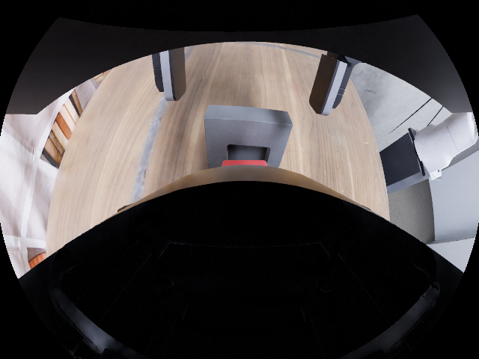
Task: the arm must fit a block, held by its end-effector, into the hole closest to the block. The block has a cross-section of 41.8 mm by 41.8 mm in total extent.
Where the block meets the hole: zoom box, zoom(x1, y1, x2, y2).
zoom(190, 110, 290, 210)
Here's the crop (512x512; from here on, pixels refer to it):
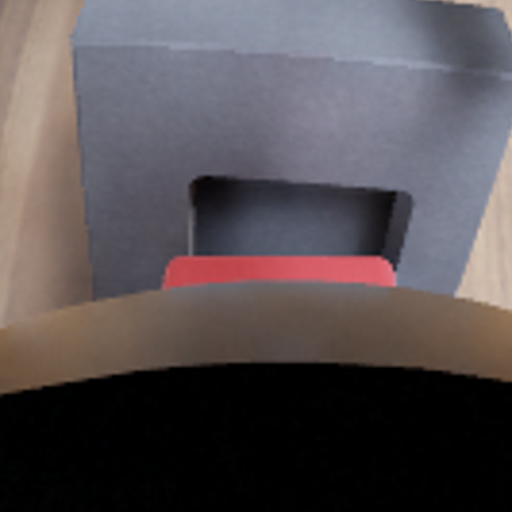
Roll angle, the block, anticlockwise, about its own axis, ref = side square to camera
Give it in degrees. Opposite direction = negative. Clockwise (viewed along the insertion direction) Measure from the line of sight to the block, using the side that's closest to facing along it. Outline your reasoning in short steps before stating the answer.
Across its leading end, its midline runs from (177, 330) to (380, 332)
Square to the camera, that would run from (177, 331) to (380, 331)
So it's rolled about 1° clockwise
Final answer: -1
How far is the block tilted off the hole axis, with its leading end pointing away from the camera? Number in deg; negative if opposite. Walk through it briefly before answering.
If it were straight, the block would be seen about 49° from end-on
It's seen about 43° from end-on
Its tail end leans 49 - 43 = 6° nearer to the camera, so its leading end points further from the camera
Final answer: 6
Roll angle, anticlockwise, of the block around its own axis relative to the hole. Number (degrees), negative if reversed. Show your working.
Across its leading end, its midline runs from (177, 330) to (380, 332)
Matched to the hole, that would run from (177, 325) to (379, 337)
So it's rolled about 5° anticlockwise
Final answer: 5
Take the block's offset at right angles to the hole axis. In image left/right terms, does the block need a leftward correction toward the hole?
No
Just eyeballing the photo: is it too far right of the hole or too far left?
It's too far left.
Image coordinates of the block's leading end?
(279, 331)
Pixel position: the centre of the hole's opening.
(293, 262)
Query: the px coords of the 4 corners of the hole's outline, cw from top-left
(189, 174), (417, 192), (378, 336), (187, 324)
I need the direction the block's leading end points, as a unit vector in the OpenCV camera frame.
[0.02, -0.71, 0.71]
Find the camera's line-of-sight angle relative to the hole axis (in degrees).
45°
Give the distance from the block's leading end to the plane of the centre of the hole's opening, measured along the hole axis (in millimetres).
19.8 mm
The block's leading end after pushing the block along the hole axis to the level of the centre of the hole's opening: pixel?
(279, 261)
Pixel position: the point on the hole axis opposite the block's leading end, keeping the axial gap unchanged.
(293, 332)
